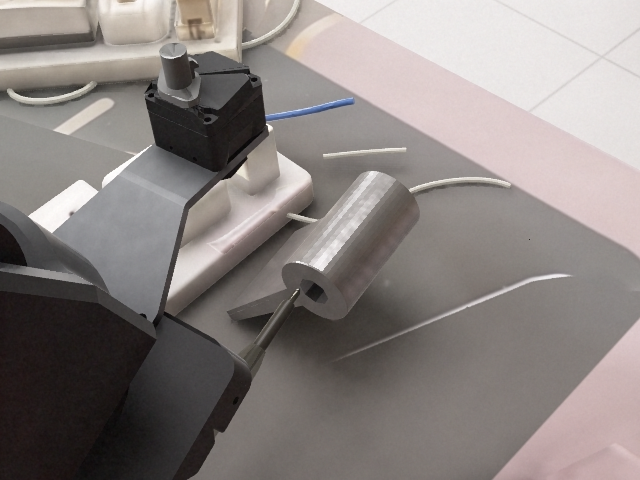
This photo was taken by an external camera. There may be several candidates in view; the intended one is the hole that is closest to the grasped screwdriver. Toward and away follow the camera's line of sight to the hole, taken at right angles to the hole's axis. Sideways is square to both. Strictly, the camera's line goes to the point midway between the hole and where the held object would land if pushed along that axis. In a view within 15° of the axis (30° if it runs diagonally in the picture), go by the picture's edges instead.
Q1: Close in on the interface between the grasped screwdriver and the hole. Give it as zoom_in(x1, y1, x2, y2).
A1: zoom_in(240, 220, 400, 380)
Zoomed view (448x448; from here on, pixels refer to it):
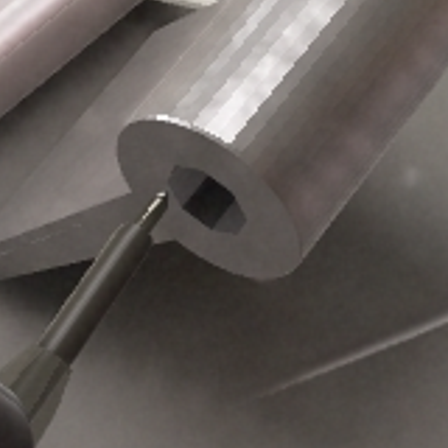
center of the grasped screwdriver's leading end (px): (170, 186)
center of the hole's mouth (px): (206, 200)
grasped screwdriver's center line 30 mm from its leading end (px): (51, 358)
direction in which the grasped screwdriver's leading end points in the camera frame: [0.54, -0.77, 0.35]
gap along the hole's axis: 3.7 mm
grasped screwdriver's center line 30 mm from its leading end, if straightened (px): (46, 339)
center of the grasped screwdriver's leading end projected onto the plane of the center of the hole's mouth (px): (185, 168)
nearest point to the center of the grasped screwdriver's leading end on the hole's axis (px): (192, 218)

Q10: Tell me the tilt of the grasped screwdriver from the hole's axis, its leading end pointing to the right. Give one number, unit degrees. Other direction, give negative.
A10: -4

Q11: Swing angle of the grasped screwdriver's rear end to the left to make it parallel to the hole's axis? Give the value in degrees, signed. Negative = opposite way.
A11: 4

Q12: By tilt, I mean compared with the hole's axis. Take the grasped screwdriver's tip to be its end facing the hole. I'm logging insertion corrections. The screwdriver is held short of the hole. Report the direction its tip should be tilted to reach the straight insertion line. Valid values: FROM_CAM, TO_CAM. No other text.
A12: FROM_CAM

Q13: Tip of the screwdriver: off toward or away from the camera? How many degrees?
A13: Toward, 10°

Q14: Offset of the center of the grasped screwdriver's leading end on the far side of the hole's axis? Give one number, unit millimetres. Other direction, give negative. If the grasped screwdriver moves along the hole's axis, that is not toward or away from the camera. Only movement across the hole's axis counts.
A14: -3.3
